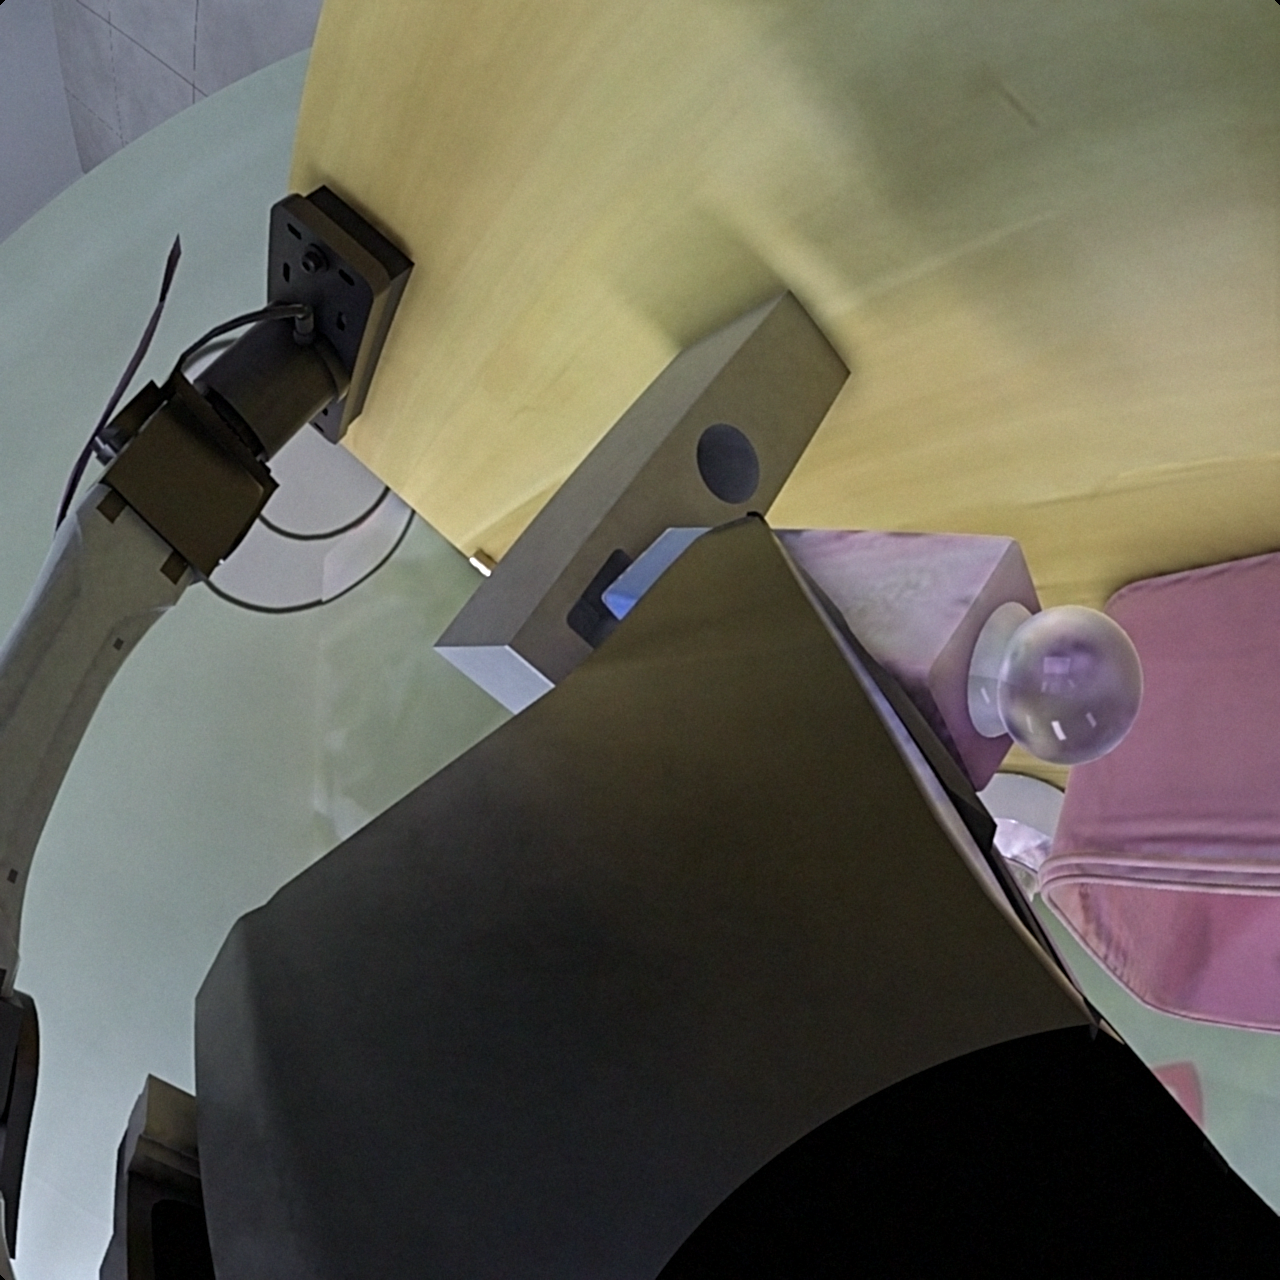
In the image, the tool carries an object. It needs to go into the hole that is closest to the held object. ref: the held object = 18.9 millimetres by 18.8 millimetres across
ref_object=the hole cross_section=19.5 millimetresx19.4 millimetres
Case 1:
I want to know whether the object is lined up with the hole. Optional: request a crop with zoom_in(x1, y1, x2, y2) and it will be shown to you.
zoom_in(390, 240, 1040, 890)
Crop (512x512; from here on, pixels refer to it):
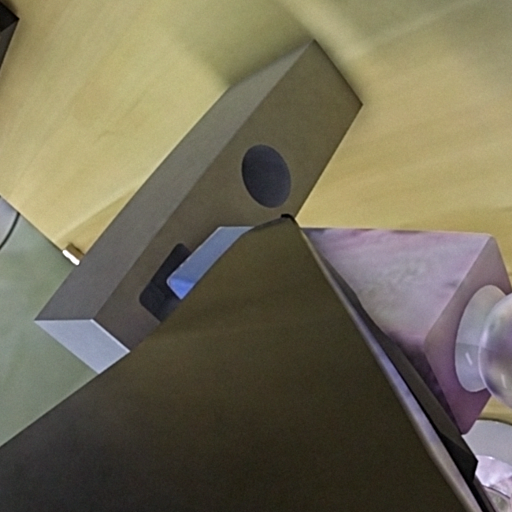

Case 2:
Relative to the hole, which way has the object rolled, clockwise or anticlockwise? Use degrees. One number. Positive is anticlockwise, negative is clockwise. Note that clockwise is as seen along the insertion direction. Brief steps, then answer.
Across its leading end, its midline runs from x=189, y=310 to x=243, y=254
Matched to the hole, that would run from x=192, y=312 to x=241, y=252
So it's rolled about 5° clockwise
Answer: -5

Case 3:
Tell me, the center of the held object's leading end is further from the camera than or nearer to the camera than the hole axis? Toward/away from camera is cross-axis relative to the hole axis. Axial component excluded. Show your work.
Leading end at x=217, y=281, hole at x=185, y=294
Gap along the axis ≈ 12.3 mm
Pushed straight in, it lands at x=188, y=285
Its miss has a component of 4.3 px further from the camera
Scale that way ≈ 3.38 px/mm
Offset = 4.3 / 3.38 = 1.3 mm
Answer: Further

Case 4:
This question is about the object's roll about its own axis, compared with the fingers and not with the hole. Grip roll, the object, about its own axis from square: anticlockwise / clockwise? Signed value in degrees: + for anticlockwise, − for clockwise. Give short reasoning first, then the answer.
Across its leading end, its midline runs from x=189, y=310 to x=243, y=254
Square in the fingers, that would run from x=192, y=312 to x=241, y=251
So it's rolled about 6° clockwise
Answer: -6

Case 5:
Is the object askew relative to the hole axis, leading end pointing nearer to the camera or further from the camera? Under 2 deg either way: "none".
Further

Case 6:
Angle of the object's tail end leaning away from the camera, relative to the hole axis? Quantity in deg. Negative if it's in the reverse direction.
-8

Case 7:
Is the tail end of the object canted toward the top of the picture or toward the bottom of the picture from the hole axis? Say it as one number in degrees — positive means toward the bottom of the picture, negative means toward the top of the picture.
9

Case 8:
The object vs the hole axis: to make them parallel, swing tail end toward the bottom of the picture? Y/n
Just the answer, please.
No

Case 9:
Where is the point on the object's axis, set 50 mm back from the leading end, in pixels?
x=377, y=315

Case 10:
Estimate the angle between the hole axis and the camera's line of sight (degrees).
32 deg

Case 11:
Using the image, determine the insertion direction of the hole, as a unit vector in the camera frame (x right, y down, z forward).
[-0.55, 0.01, 0.84]

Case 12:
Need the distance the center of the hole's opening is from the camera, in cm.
12.2 cm

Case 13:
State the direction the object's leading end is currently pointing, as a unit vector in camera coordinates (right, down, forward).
[-0.43, -0.15, 0.89]

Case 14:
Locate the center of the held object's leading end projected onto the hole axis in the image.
x=213, y=292

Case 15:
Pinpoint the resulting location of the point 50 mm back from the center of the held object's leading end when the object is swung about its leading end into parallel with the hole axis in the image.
x=404, y=260
